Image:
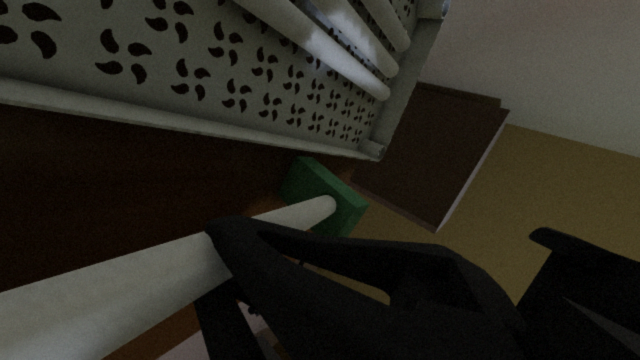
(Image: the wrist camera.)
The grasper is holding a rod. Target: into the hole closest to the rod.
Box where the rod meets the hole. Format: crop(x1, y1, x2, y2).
crop(250, 140, 370, 260)
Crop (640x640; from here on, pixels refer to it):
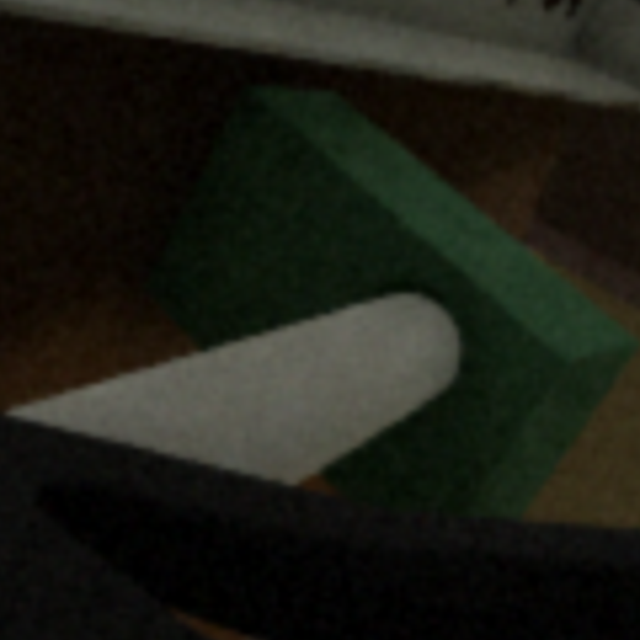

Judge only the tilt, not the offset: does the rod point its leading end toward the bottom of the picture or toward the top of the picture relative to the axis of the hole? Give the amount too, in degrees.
4.3° up

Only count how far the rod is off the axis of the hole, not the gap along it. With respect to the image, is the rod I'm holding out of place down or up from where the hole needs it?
down

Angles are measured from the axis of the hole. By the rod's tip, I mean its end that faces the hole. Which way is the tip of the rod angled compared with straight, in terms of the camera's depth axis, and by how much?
Away from the camera, 16.8°

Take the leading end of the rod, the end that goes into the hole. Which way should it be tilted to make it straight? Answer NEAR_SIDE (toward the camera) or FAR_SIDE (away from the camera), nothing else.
NEAR_SIDE

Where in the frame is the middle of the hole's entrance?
(408, 336)

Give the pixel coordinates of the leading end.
(407, 348)

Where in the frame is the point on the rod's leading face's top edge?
(396, 294)

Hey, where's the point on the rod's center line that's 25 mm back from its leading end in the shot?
(353, 372)

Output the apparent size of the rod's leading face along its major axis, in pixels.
111

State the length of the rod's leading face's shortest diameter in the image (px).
104

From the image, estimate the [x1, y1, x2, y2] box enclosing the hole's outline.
[363, 279, 457, 392]

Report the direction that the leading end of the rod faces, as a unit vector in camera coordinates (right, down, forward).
[0.32, -0.03, 0.95]

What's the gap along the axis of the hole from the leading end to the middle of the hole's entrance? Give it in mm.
5.3 mm

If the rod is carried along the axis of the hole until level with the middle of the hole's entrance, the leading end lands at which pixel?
(426, 344)

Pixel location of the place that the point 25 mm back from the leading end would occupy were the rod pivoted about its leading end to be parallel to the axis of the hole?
(305, 367)

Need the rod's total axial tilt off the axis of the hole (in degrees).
17.3
